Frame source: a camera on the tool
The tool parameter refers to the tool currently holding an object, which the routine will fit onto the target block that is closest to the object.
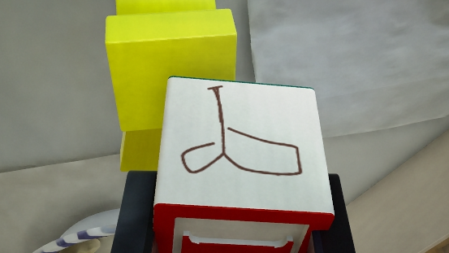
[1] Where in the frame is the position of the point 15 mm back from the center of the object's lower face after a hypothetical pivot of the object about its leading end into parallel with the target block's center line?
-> (244, 184)
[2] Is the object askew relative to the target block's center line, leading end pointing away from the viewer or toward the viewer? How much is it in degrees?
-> 1.0° toward
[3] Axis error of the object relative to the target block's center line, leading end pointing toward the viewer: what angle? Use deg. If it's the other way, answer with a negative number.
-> 1.0
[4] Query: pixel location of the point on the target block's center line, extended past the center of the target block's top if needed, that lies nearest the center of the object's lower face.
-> (180, 137)
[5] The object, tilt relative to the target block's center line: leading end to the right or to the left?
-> right
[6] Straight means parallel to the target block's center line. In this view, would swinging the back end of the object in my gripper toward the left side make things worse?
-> Yes
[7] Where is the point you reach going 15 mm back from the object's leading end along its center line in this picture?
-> (234, 186)
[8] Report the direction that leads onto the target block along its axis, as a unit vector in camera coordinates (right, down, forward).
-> [-0.15, -0.70, 0.70]
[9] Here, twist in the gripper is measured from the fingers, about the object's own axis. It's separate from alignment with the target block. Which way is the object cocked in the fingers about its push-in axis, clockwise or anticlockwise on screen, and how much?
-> clockwise, 6.3°
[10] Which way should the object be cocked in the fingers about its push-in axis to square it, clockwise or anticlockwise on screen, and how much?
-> anticlockwise, 6.3°
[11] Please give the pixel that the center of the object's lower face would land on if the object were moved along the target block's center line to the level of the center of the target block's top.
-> (224, 80)
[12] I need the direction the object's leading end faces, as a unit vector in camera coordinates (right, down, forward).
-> [-0.02, -0.73, 0.69]
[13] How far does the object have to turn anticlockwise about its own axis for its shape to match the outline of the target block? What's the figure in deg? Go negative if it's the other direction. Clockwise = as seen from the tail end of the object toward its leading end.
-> 5.2
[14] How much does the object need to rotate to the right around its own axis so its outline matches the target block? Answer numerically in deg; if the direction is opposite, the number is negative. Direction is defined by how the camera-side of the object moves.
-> -5.2
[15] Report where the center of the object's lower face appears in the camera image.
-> (233, 129)
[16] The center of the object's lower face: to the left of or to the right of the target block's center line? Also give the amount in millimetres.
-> 11.8 mm right
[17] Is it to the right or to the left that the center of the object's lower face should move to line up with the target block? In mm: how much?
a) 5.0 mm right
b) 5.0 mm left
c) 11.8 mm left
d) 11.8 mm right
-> c
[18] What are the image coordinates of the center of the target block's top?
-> (175, 86)
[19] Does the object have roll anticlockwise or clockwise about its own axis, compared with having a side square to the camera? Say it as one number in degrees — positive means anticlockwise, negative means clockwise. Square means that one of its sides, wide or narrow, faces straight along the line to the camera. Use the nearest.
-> -7.5
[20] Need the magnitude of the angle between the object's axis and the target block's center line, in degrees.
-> 7.7
